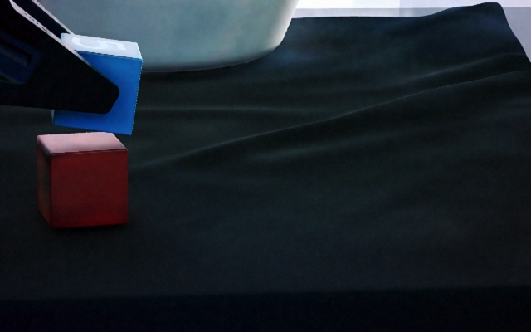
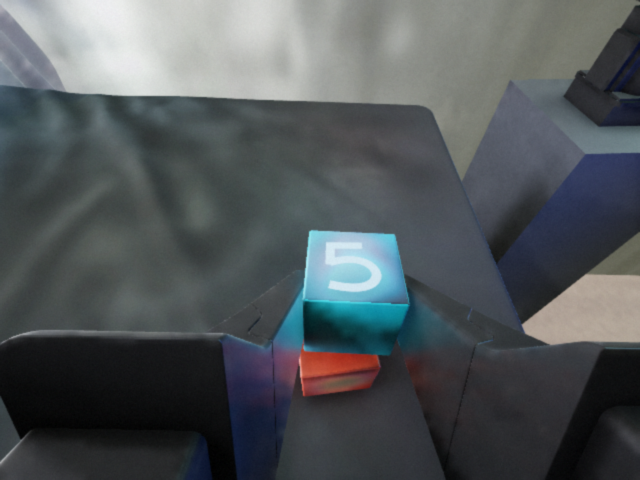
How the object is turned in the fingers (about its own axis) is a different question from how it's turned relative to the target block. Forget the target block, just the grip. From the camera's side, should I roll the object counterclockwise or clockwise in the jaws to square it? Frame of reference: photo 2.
counterclockwise
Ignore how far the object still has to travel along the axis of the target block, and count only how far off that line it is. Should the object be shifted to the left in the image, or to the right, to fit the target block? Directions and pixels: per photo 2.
It should be shifted to the left.
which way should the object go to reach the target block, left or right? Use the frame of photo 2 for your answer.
left
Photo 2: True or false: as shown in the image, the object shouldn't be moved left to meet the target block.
False
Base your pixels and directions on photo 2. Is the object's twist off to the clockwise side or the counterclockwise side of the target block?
clockwise
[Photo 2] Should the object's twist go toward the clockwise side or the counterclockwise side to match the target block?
counterclockwise
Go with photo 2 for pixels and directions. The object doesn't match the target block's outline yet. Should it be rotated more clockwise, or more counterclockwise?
It should be rotated more counterclockwise.
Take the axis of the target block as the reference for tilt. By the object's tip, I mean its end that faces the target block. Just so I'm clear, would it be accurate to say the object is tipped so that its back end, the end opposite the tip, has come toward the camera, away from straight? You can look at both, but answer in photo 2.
No
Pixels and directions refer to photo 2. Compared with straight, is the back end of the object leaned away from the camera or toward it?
Away from the camera
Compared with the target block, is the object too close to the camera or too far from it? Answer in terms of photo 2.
Too far
